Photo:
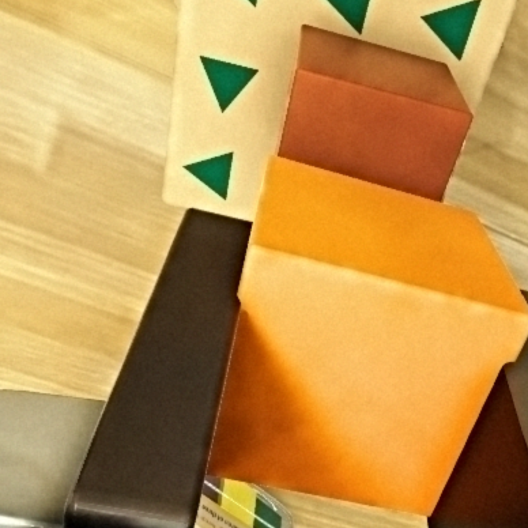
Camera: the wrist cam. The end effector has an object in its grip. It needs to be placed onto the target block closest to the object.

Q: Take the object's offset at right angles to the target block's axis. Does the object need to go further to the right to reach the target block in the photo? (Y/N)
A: Y
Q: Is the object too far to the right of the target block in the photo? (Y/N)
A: N
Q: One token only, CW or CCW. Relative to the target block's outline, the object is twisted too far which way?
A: CW
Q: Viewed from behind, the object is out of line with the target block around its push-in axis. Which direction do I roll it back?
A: Counterclockwise
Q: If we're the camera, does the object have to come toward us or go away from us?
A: toward us
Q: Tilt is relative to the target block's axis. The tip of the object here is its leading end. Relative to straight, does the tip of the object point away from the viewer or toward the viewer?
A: away
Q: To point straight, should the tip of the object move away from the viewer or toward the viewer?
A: toward
